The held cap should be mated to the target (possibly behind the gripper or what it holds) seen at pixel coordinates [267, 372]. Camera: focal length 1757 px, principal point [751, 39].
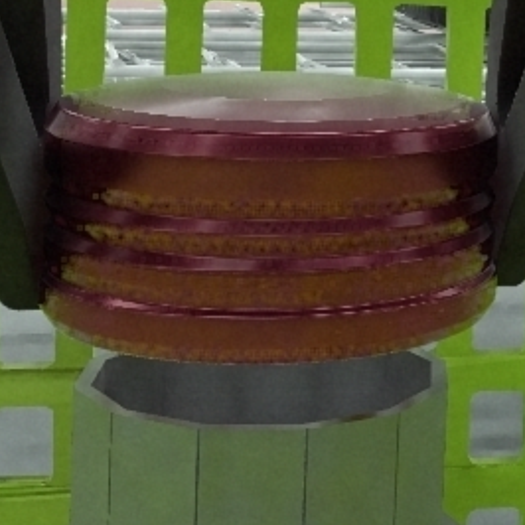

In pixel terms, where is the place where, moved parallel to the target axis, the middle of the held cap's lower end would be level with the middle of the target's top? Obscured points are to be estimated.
[270, 387]
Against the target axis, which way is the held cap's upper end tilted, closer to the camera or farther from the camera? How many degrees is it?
0 deg
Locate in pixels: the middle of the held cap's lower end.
[272, 308]
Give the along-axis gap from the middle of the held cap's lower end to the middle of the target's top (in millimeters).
7.1 mm
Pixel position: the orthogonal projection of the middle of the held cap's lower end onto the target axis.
[269, 296]
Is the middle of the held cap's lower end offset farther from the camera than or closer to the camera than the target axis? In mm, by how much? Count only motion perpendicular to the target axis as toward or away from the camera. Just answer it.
Closer, 4.6 mm
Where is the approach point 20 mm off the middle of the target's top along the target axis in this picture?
[274, 157]
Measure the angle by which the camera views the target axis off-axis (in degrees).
74 deg
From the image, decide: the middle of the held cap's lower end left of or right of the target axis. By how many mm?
Right, 0.3 mm
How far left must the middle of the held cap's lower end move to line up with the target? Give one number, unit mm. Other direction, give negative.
+0.3
